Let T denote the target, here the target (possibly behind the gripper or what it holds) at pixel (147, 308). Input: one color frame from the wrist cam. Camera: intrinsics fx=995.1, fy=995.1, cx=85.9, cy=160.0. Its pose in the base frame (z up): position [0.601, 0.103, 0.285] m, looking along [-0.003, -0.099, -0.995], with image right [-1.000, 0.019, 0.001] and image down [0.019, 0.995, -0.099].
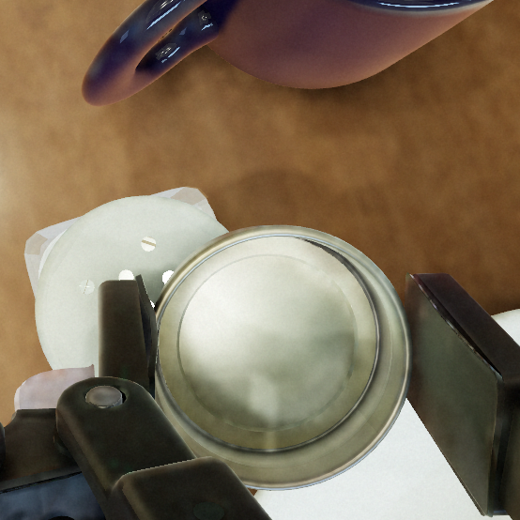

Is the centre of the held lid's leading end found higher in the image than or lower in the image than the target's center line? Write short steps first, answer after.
Leading end at x=265, y=341, target at x=147, y=308
Gap along the axis ≈ 5.8 mm
Pushed straight on, it lands at x=259, y=338
Its miss has a component of 30.1 px toward the bottom of the picture
Scale that way ≈ 5.66 px/mm
Offset = 30.1 / 5.66 = 5.3 mm
Final answer: lower
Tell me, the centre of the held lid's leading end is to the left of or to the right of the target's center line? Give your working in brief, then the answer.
Leading end at x=265, y=341, target at x=147, y=308
Gap along the axis ≈ 5.8 mm
Pushed straight on, it lands at x=259, y=338
Its miss has a component of 111.9 px right
Scale that way ≈ 5.6 px/mm
Offset = 111.9 / 5.6 = 20.0 mm
Final answer: right
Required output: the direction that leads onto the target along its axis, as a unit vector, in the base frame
[0.00, 0.00, -1.00]
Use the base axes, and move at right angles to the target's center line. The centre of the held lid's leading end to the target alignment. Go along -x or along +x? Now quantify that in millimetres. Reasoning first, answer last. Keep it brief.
Move right ≈ -20.0 mm, along [-1.00, 0.02, 0.00]
Move toward the bottom of the picture ≈ -5.3 mm, along [0.02, 1.00, 0.00]
x: -20.0 × -1.0 + -5.3 × 0.02 = 19.9 mm
Final answer: +x, 19.9 mm
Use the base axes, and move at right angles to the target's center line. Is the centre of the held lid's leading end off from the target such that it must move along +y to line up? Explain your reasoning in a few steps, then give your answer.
Move right ≈ -20.0 mm, along [-1.00, 0.02, 0.00]
Move toward the bottom of the picture ≈ -5.3 mm, along [0.02, 1.00, 0.00]
y: -20.0 × 0.02 + -5.3 × 1.0 = -5.7 mm
Final answer: no
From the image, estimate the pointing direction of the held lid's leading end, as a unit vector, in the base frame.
[0.00, -0.20, -0.98]
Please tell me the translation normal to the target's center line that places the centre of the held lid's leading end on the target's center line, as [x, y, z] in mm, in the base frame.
[19.9, -5.7, 0.0]
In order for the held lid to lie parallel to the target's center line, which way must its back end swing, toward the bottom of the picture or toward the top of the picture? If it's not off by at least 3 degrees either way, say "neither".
up
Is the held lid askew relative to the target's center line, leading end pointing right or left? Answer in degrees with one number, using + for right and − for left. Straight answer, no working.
0
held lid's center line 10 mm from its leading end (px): x=277, y=358
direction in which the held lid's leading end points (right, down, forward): [-0.01, -0.10, 0.99]
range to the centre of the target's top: 18.0 cm
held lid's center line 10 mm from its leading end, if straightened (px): x=276, y=346
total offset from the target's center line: 20.7 mm
